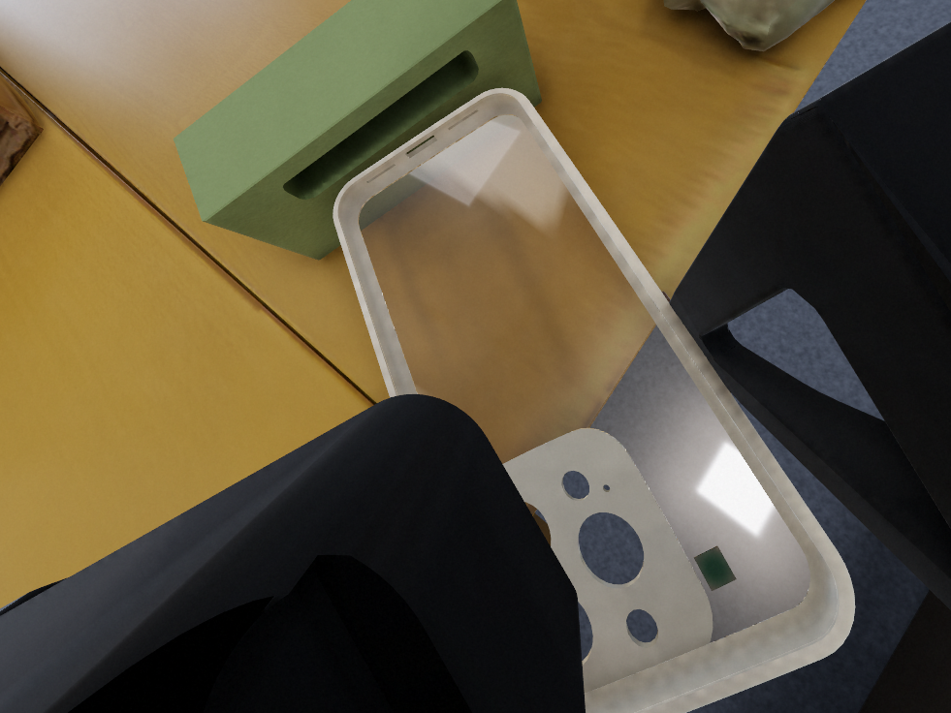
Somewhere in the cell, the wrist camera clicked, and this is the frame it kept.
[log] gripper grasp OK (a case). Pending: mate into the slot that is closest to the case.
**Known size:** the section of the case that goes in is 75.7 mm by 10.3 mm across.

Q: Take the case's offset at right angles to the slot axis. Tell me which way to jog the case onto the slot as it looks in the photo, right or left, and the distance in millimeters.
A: Left, 8.4 millimeters

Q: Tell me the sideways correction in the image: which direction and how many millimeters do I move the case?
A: Left, 8.4 mm

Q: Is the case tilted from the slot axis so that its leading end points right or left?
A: right

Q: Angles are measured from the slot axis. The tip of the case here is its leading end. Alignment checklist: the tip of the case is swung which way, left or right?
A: right

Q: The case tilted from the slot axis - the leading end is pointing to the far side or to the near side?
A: far side

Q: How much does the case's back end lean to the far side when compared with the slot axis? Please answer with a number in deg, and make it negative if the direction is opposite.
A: -5

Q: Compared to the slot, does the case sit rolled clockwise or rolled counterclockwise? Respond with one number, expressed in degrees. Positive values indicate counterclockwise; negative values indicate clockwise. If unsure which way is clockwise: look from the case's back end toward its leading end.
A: 1

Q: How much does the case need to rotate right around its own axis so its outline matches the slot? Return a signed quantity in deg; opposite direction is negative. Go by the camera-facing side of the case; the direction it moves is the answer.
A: 1

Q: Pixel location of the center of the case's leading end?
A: [418, 142]

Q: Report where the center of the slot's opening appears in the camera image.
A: [382, 130]

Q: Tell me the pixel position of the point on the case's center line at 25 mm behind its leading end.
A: [445, 197]

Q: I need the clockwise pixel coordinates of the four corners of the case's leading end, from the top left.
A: [338, 184], [490, 83], [499, 101], [355, 195]

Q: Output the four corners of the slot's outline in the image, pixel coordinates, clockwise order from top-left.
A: [278, 188], [469, 46], [481, 75], [307, 202]

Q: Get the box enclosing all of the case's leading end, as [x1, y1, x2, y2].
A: [338, 83, 499, 195]

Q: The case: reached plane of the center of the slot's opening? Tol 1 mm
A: no

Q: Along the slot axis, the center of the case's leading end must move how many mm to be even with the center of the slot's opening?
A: 11.9 mm

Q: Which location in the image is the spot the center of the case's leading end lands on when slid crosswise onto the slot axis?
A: [397, 154]

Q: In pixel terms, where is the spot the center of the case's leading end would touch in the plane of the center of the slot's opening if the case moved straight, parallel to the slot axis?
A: [403, 118]

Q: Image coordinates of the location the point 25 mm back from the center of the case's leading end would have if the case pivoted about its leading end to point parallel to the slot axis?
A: [453, 197]
